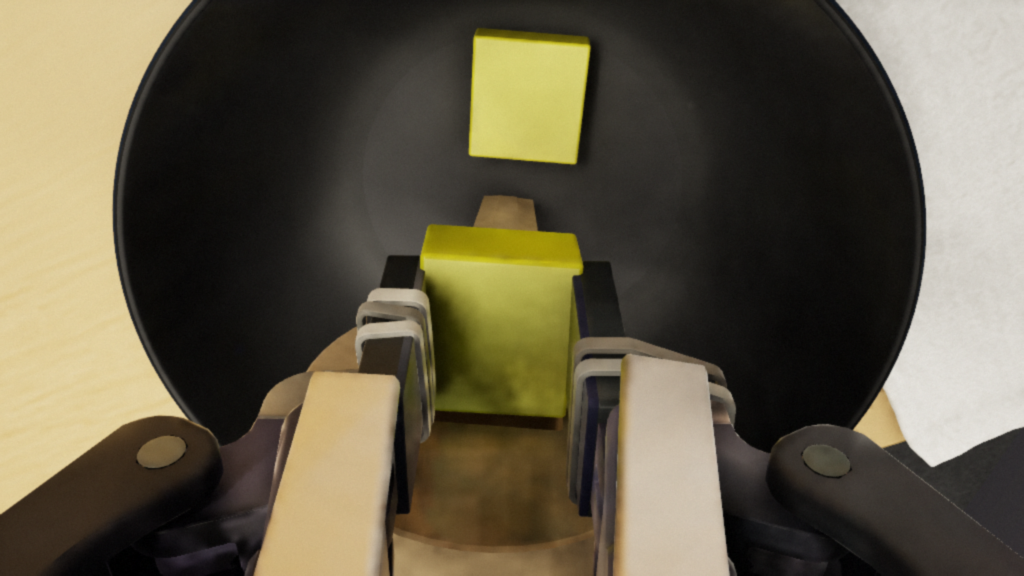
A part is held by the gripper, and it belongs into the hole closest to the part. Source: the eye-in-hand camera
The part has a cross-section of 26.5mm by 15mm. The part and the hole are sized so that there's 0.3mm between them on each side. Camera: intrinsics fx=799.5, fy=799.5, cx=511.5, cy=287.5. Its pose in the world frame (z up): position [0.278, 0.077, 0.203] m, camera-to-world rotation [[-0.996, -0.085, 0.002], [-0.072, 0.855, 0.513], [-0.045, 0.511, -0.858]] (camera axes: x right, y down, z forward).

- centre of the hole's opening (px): [490, 397]
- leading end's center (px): [491, 393]
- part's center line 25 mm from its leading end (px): [500, 267]
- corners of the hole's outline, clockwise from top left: [423, 366], [561, 377], [563, 431], [411, 419]
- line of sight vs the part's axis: 58.5°
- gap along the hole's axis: 0.2 cm
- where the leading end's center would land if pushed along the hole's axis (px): [490, 402]
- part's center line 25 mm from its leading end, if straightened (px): [499, 275]

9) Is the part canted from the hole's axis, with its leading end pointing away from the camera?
no

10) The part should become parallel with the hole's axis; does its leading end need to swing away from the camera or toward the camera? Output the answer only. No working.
away

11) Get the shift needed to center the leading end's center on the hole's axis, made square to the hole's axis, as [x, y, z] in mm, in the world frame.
[0.2, 0.0, -1.5]

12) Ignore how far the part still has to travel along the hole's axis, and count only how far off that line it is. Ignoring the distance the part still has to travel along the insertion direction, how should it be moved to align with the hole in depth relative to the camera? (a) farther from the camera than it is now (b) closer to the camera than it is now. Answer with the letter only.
a

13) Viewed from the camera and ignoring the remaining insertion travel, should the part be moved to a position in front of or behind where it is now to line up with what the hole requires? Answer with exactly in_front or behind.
behind

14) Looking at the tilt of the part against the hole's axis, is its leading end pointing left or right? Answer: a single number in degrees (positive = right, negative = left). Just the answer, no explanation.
-0.1

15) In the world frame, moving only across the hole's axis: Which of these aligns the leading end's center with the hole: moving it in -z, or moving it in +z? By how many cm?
-z, 0.1 cm

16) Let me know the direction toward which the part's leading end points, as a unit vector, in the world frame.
[0.00, 0.99, 0.12]

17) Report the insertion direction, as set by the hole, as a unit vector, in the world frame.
[0.00, 1.00, 0.00]

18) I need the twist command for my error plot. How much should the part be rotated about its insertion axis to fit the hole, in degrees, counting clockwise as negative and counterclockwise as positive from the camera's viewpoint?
-2.2°

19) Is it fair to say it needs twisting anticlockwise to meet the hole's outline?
No

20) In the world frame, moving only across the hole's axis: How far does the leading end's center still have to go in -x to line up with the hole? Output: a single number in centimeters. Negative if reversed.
0.0

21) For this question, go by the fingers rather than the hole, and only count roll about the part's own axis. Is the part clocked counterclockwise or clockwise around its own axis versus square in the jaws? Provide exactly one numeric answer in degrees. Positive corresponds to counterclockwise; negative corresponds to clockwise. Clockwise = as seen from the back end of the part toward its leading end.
0.2

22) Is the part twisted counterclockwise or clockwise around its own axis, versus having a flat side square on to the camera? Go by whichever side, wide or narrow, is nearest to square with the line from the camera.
counterclockwise
